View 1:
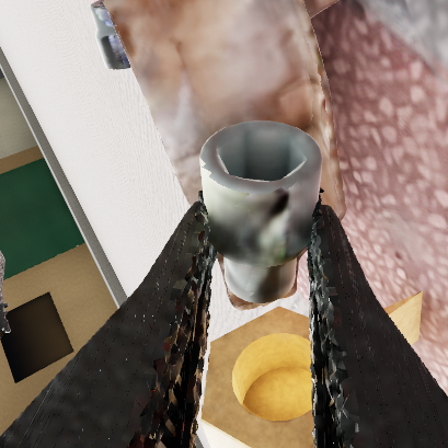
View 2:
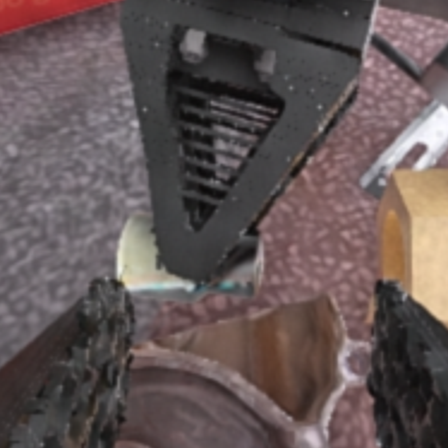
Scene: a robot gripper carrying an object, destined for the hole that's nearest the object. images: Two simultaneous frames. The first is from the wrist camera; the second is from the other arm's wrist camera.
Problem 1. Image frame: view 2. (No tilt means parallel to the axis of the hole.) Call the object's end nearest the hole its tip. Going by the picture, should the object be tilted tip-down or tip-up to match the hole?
tip-up
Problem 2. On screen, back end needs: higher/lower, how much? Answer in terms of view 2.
Lower, 6.4°
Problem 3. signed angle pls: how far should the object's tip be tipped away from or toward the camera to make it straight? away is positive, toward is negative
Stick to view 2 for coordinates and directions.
+8.0°
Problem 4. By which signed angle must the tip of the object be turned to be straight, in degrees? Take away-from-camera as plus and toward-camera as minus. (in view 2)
+8.0°
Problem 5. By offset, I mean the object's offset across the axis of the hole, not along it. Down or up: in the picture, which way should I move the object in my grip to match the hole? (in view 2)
up
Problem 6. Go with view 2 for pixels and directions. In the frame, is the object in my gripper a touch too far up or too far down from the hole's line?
down
